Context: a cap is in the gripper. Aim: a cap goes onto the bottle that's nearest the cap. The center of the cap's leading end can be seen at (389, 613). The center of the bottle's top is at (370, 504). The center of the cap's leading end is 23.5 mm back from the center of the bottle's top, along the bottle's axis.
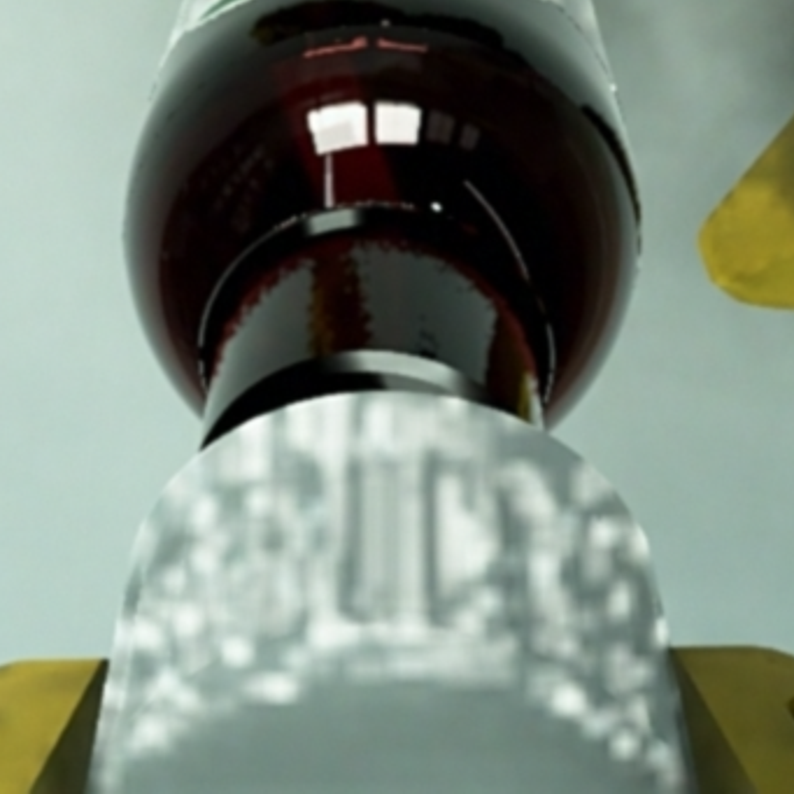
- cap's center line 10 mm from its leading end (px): (389, 746)
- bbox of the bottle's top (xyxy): [190, 350, 551, 644]
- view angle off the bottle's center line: 37°
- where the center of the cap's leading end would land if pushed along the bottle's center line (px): (393, 380)
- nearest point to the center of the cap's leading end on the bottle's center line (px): (361, 752)

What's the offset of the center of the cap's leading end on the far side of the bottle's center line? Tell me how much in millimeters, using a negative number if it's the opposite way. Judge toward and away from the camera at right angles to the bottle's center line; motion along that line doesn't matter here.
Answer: -10.5

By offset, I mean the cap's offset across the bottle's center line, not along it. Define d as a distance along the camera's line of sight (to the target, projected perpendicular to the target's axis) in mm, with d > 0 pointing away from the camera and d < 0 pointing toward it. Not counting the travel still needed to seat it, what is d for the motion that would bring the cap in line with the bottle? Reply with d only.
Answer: 10.5

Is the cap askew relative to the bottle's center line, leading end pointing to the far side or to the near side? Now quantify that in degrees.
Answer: 0°
